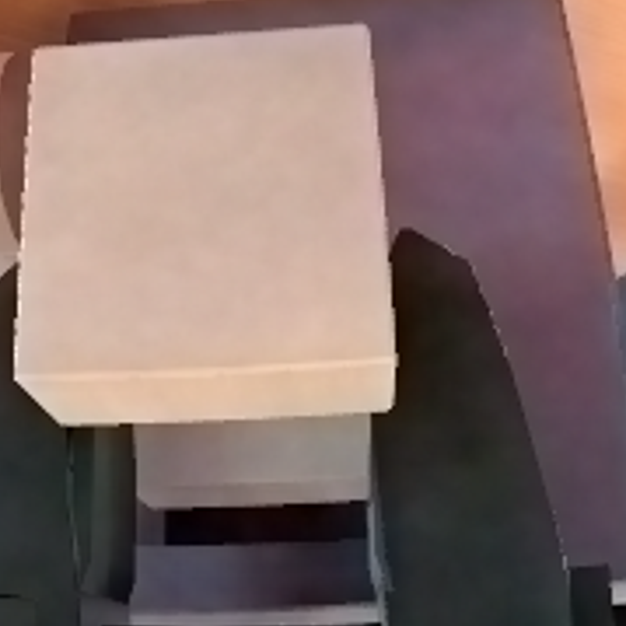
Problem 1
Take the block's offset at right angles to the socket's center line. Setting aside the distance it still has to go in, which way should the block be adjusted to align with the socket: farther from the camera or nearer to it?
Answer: Nearer
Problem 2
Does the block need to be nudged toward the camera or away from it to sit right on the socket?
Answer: Toward it
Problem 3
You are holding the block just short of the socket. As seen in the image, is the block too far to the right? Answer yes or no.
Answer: Yes
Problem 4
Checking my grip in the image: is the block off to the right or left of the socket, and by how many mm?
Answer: Right, 3.9 mm
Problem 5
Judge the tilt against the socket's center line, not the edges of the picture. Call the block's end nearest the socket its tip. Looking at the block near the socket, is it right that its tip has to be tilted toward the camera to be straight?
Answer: Yes
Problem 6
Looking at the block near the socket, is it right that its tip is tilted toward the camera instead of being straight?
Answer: No
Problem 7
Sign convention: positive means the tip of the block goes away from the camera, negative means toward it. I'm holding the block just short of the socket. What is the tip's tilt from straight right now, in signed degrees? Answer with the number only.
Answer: 5.9
